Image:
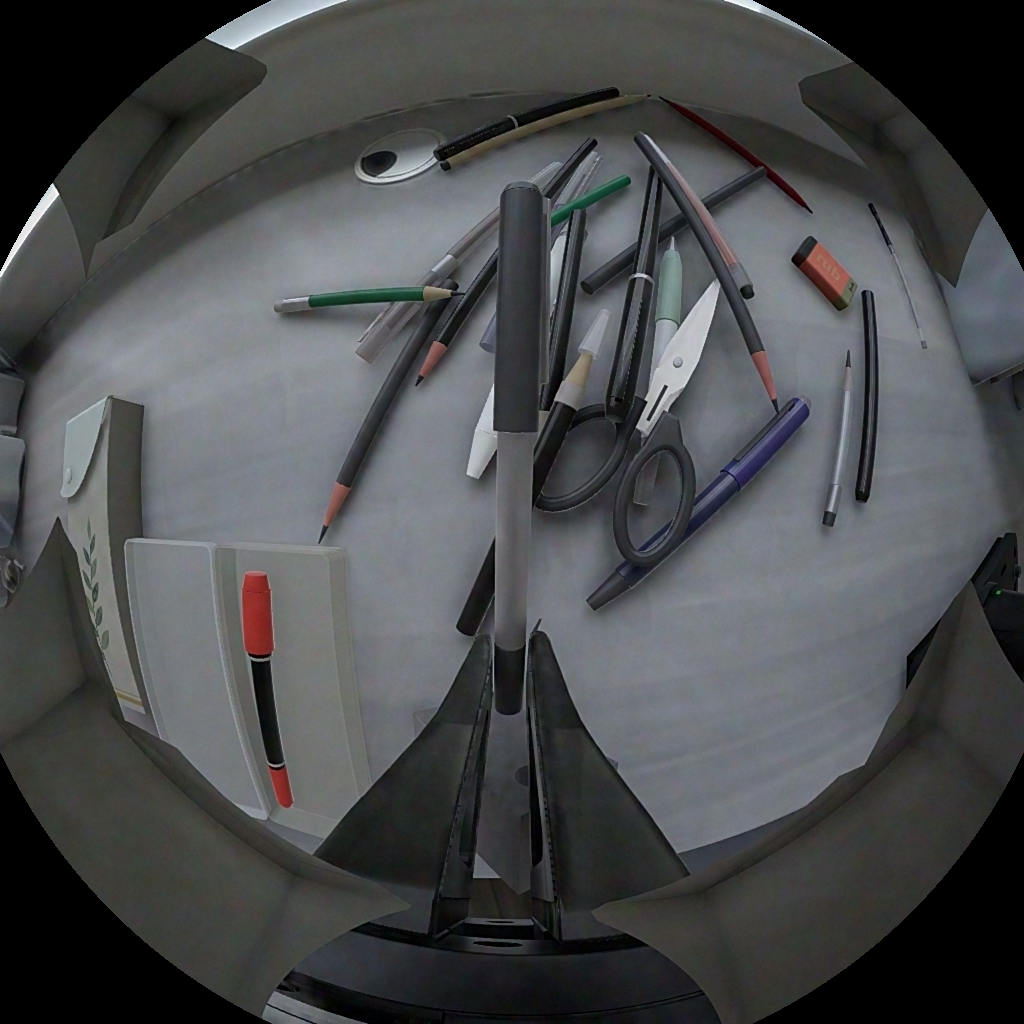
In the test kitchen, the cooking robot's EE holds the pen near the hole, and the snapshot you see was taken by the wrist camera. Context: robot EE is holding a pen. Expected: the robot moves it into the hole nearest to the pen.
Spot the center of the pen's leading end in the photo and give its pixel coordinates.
(508, 706)
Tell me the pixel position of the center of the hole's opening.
(533, 775)
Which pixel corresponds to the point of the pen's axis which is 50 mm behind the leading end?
(512, 549)
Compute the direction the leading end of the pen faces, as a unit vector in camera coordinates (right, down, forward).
[-0.02, 0.97, 0.25]
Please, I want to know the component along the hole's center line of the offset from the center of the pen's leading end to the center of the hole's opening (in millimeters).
21 mm
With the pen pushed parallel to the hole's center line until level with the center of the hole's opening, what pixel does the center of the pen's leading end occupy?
(508, 760)
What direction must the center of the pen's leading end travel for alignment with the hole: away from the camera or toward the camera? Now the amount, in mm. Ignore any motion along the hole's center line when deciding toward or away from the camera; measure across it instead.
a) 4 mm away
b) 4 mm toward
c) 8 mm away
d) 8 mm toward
d
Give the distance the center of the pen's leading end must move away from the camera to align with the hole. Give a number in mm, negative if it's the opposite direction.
-8
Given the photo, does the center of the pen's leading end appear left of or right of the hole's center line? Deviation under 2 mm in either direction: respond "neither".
left
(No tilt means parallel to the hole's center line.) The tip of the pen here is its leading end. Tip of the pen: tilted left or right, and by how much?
Left by 1.6°
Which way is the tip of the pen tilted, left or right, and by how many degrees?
Left, 1.6 degrees
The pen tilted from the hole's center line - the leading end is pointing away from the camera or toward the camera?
away
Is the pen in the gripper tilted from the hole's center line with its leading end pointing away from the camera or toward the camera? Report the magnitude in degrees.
away, 13.9°
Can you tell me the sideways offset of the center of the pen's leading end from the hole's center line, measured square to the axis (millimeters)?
11 mm
